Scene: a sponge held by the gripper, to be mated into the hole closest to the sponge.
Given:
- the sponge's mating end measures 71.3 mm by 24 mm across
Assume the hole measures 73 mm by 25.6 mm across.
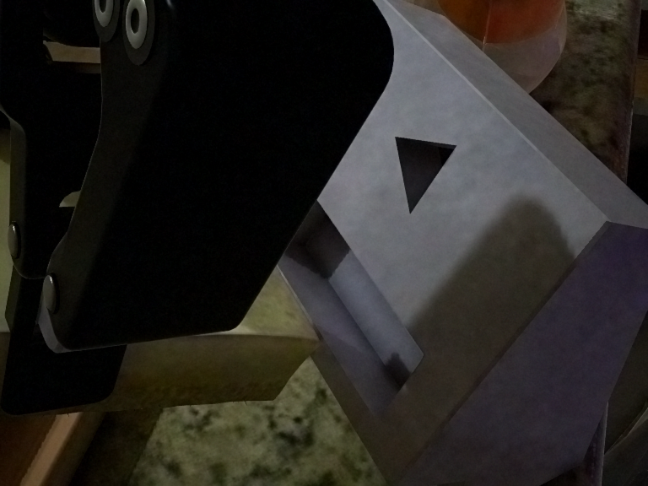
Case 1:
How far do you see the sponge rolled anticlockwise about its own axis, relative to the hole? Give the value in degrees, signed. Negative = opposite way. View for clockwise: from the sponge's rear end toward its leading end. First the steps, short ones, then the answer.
Across its leading end, its midline runs from x=223, y=299 to x=262, y=234
Matched to the hole, that would run from x=224, y=300 to x=262, y=233
So it's rolled about 1° clockwise
=> -1
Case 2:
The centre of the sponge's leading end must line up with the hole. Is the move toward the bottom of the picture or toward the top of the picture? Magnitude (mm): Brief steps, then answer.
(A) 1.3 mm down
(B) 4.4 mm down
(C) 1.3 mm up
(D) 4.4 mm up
Leading end at x=242, y=267, hole at x=336, y=291
Gap along the axis ≈ 34.4 mm
Pushed straight in, it lands at x=343, y=276
Its miss has a component of 15.8 px toward the top of the picture
Scale that way ≈ 3.57 px/mm
Offset = 15.8 / 3.57 = 4.4 mm
=> B
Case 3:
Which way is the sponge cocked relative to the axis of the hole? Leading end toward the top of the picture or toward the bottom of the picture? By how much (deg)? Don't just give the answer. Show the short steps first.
Leading end at x=242, y=267
10 mm back along its center line: x=209, y=265
If it were straight, that would be at x=209, y=264
The difference has a component of 0.6 px toward the bottom of the picture
At about 4.06 px/mm, that's 0.6 / 4.06 = 0.1 mm
Its rear end leans asin(0.1 / 10) = 1° that way, so its leading end points toward the top of the picture
=> Up, 1°
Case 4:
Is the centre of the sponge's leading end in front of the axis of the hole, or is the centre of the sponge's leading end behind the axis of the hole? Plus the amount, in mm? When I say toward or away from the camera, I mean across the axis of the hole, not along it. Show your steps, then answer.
Leading end at x=242, y=267, hole at x=336, y=291
Gap along the axis ≈ 34.4 mm
Pushed straight in, it lands at x=343, y=276
Its miss has a component of 6.0 px toward the viewer
Scale that way ≈ 2.39 px/mm
Offset = 6.0 / 2.39 = 2.5 mm
=> In front, 2.5 mm
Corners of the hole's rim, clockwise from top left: x=300, y=177, x=427, y=354, x=375, y=421, x=262, y=241
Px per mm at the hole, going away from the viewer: 2.4
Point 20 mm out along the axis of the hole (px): x=280, y=287
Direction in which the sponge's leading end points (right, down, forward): [0.76, 0.07, 0.65]
